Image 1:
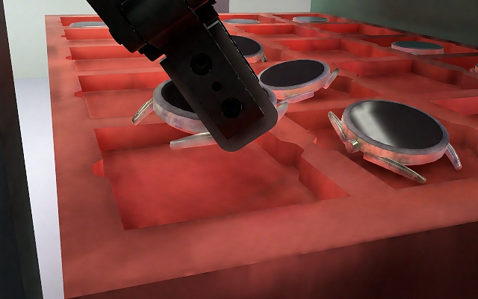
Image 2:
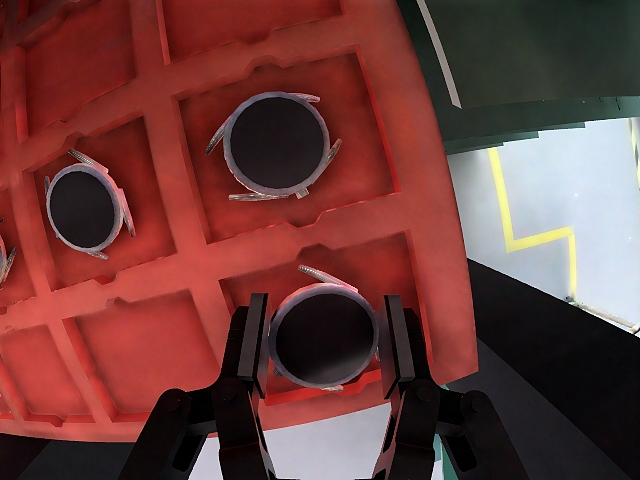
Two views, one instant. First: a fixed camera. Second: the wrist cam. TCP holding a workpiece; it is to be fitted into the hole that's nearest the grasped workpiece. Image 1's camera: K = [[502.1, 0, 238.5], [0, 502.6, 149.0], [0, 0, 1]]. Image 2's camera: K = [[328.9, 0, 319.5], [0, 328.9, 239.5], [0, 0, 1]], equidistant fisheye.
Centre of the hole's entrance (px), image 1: (203, 157)
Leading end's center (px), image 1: (214, 118)
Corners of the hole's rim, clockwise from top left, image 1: (83, 129), (257, 114), (363, 194), (107, 233)
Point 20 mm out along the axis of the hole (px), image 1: (203, 106)
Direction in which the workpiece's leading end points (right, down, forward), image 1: [-0.07, 0.87, 0.48]
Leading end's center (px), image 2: (321, 331)
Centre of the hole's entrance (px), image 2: (333, 327)
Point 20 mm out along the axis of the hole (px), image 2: (337, 346)
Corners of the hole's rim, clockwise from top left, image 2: (214, 271), (408, 219), (435, 369), (268, 412)
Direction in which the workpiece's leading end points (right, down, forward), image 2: [-0.18, -0.12, 0.98]
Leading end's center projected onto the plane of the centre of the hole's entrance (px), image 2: (319, 319)
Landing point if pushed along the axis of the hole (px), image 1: (214, 151)
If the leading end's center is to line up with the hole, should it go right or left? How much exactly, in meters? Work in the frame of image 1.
Left, 0.0040 m
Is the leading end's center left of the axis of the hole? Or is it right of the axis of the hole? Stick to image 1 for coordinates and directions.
Right
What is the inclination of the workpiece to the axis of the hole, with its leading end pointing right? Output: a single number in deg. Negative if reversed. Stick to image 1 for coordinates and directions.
-2
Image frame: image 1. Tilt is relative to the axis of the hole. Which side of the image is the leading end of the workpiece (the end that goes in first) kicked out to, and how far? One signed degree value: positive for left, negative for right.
2°
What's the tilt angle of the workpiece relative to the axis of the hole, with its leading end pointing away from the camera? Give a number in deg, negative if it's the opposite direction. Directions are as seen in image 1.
8
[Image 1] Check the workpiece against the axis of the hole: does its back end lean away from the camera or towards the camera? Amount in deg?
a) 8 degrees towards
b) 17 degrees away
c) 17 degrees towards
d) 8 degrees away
a
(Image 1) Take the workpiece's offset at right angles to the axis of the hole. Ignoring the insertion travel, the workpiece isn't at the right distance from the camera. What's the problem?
It's too far from the camera.
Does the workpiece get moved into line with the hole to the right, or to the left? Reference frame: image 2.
right
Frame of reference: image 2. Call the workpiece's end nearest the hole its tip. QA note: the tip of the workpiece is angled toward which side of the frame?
Left
